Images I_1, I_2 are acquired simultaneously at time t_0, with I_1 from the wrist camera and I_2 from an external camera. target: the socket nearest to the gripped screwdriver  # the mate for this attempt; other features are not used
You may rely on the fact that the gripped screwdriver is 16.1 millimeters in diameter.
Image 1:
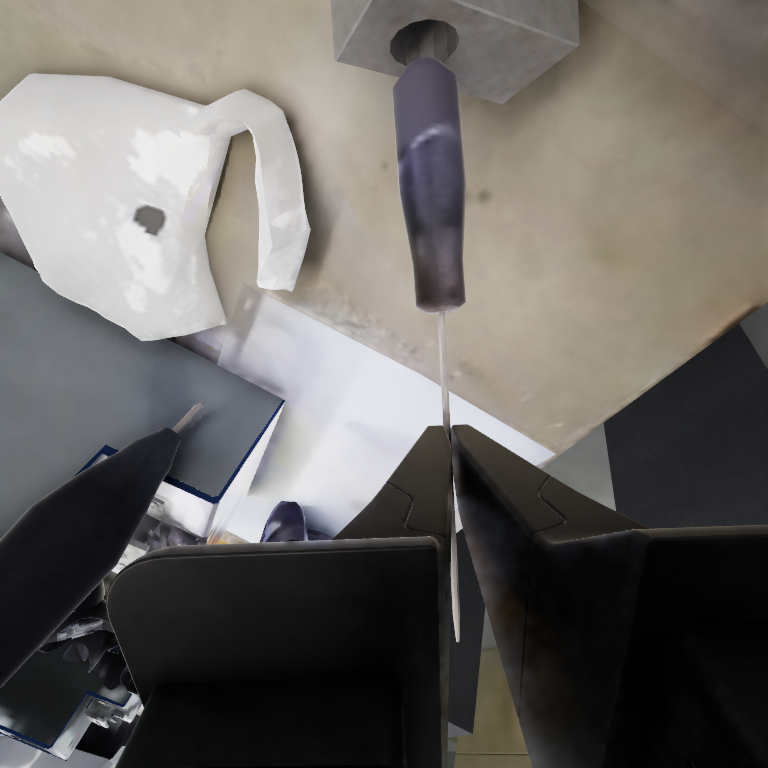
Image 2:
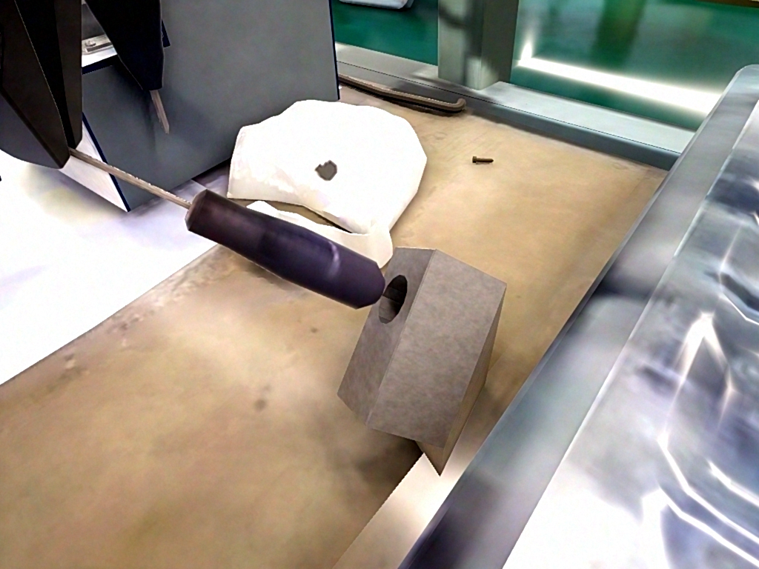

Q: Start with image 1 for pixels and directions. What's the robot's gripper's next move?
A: Swing the gripped screwdriver's back end 4° farther from the camera, pivoting on its leading end. Then slide it straight in.
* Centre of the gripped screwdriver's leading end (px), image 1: [423, 71]
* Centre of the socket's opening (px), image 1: [424, 45]
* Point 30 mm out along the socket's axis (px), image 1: [431, 173]
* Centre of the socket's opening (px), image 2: [392, 299]
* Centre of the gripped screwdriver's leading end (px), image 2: [376, 290]
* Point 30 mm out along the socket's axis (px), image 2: [305, 262]
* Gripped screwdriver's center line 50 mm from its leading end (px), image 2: [219, 219]
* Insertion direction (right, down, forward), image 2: [0.85, 0.36, 0.39]
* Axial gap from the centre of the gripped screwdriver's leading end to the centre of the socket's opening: 6.2 mm
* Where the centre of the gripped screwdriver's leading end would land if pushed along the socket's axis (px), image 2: [393, 297]
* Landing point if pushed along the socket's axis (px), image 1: [422, 44]
